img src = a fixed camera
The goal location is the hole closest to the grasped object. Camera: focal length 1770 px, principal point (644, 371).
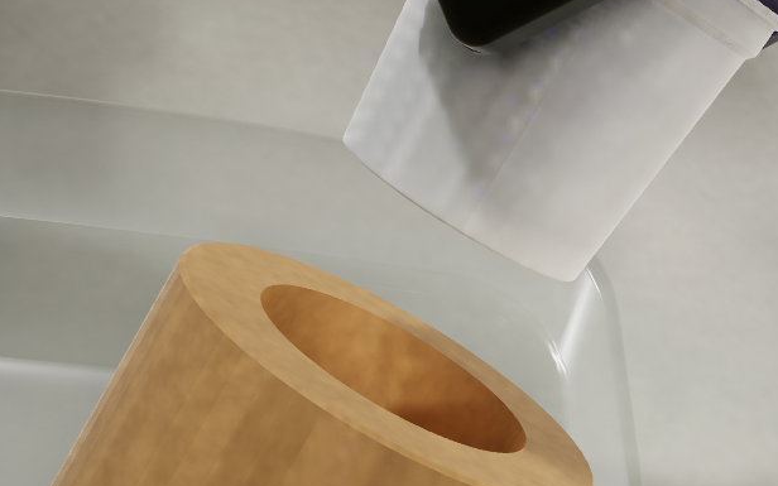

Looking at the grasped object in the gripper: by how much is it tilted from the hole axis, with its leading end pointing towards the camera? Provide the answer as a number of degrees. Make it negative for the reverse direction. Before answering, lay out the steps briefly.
If it were straight, the grasped object would be seen about 80° from end-on
It's seen about 82° from end-on
Its tail end leans 82 - 80 = 2° further from the camera, so its leading end points nearer to the camera
Answer: 2

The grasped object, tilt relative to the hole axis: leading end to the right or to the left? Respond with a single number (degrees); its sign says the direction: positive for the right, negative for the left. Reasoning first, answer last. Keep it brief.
Leading end at (460, 209)
20 mm back along its center line: (538, 81)
If it were straight, that would be at (536, 80)
The difference has a component of 1.5 px to the right
At about 7.64 px/mm, that's 1.5 / 7.64 = 0.2 mm
Its tail end leans asin(0.2 / 20) = 1° that way, so its leading end points to the left
Answer: -1
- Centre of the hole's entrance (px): (396, 366)
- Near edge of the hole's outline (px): (375, 403)
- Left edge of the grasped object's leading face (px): (342, 137)
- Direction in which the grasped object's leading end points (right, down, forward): [-0.53, 0.83, 0.16]
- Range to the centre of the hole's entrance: 24.4 cm
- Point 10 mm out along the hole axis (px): (433, 305)
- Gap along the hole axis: 23.1 mm
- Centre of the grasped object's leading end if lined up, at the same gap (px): (482, 223)
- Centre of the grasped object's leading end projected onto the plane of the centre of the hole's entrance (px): (374, 352)
